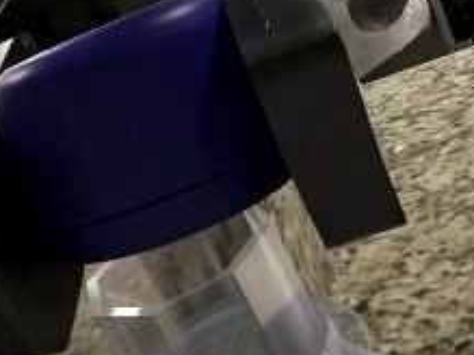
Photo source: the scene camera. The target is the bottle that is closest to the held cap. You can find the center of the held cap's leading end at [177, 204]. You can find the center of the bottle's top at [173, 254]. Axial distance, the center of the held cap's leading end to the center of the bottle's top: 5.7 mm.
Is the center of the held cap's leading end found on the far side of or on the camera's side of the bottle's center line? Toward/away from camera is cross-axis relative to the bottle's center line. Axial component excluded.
Camera's side
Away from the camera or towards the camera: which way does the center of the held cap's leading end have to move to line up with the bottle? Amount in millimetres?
1.5 mm away
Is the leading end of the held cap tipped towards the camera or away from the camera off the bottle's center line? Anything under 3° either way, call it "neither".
Towards
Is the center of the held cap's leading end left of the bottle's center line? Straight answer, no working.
No
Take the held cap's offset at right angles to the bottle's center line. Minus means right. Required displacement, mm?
3.0 mm
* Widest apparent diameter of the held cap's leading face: 267 px
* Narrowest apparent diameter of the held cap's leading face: 59 px
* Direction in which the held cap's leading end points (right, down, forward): [0.38, 0.90, 0.20]
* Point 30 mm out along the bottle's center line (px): [46, 17]
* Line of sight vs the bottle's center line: 66°
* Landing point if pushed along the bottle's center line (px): [199, 246]
